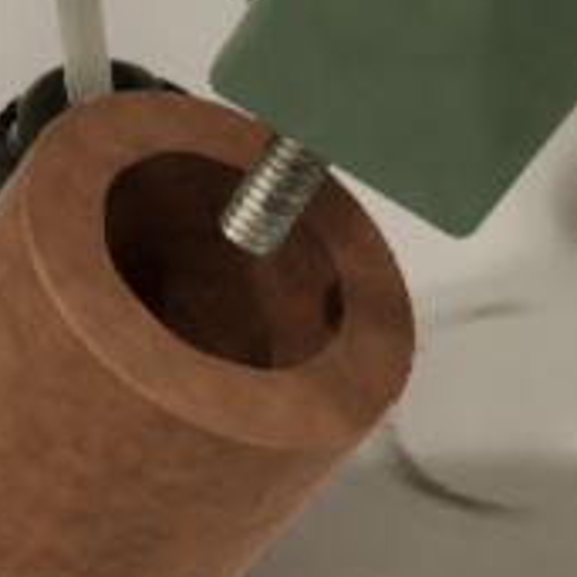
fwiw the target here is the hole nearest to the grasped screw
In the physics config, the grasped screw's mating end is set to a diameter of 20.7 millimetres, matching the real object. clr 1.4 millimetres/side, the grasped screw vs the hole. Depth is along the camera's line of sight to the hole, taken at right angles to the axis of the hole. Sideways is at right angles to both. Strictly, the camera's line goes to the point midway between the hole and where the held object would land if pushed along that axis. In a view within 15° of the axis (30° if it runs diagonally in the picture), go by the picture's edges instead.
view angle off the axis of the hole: 49.3 degrees
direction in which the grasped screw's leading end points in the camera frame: [-0.39, 0.72, 0.58]
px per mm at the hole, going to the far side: 7.6
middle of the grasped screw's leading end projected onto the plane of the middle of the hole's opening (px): [227, 258]
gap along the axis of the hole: 4.1 mm
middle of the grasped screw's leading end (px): [250, 230]
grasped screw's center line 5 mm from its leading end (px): [276, 189]
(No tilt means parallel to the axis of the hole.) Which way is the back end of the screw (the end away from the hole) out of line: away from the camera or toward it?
Away from the camera
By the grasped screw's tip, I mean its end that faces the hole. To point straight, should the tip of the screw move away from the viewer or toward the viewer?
away
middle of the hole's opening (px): [224, 257]
